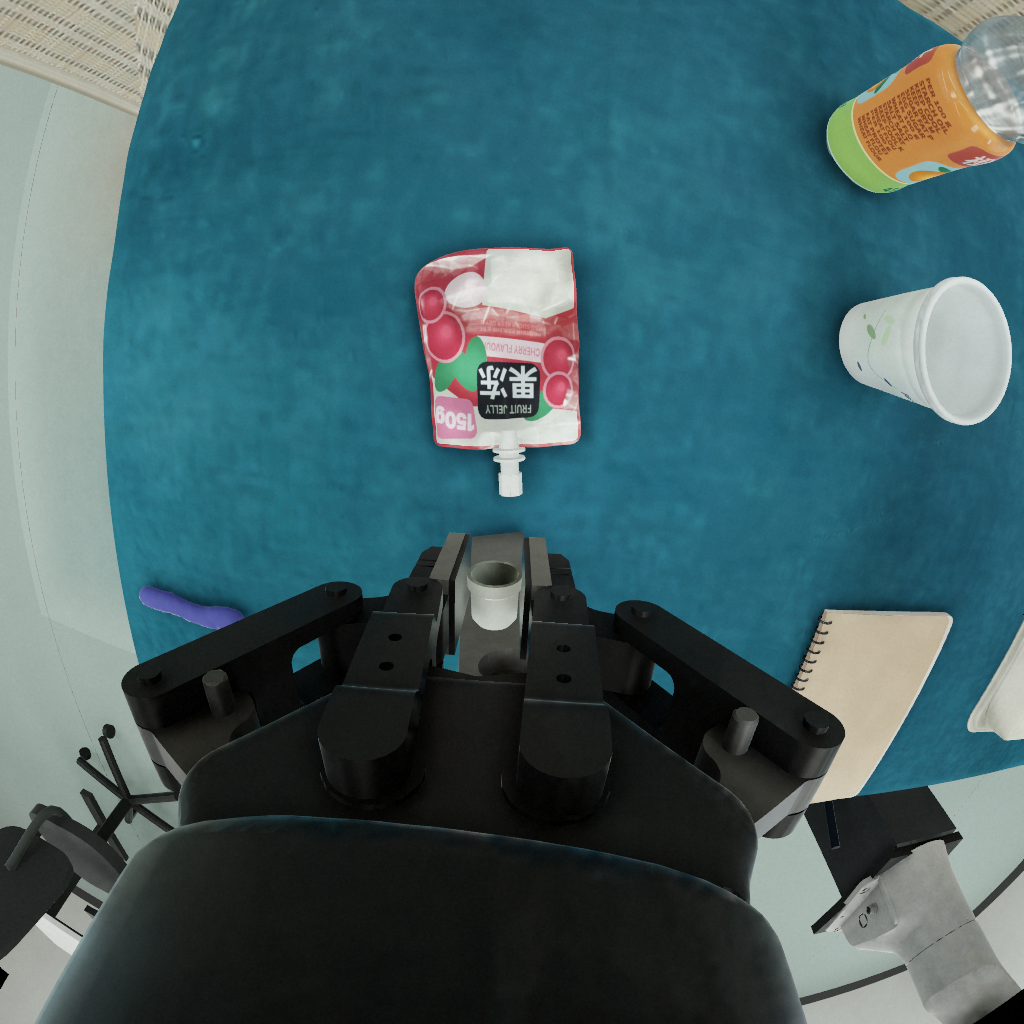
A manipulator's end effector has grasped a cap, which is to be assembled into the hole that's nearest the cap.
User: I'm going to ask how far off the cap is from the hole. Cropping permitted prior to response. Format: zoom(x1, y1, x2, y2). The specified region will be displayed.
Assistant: zoom(380, 530, 660, 810)
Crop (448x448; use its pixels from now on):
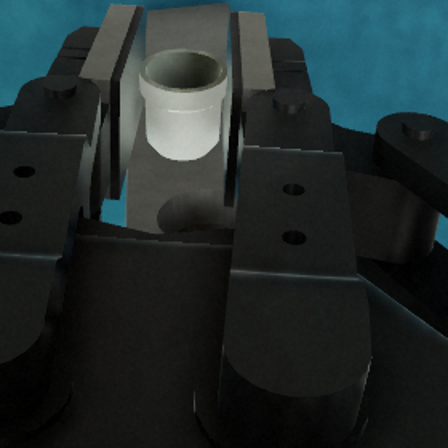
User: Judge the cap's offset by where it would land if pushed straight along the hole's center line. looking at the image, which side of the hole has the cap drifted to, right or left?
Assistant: left
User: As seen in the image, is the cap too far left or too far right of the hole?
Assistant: Too far left
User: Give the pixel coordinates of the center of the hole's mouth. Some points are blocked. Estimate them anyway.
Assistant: [202, 214]
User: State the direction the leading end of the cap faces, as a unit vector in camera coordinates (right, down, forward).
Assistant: [-0.03, 0.92, 0.38]
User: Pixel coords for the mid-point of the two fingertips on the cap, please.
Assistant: [183, 68]
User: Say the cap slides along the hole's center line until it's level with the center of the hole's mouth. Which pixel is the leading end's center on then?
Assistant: [194, 245]
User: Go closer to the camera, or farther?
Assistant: Farther.
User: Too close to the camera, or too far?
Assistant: Too close.
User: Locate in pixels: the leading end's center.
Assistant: [182, 143]
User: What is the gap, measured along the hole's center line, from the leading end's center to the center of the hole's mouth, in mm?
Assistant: 25.8 mm
